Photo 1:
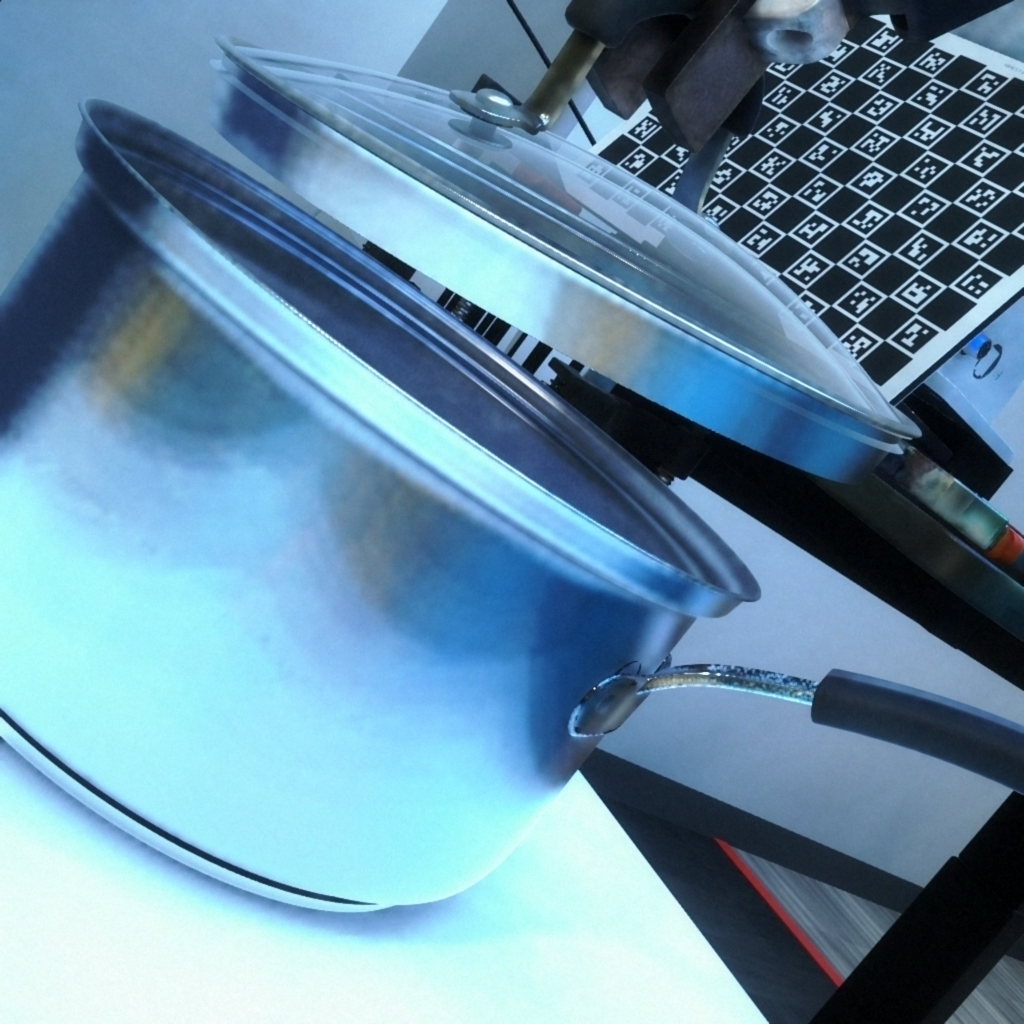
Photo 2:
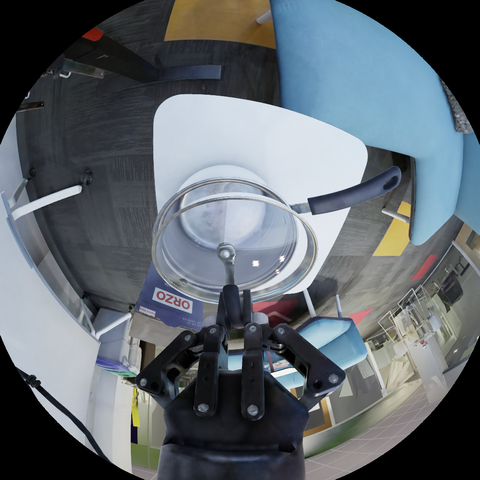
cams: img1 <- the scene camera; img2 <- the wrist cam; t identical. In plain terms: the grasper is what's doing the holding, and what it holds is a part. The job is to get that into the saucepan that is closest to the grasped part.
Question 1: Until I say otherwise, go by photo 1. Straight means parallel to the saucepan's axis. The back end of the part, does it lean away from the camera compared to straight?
No
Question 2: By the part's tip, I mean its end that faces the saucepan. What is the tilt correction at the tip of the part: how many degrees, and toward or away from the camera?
3° toward the camera
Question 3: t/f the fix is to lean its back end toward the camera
false
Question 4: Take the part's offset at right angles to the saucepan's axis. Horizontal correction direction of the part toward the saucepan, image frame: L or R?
L
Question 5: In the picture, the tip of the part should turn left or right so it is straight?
left
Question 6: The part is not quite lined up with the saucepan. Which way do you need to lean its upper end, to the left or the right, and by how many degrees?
To the right, 7°
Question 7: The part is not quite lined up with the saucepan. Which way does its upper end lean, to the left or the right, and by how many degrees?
To the left, 7°
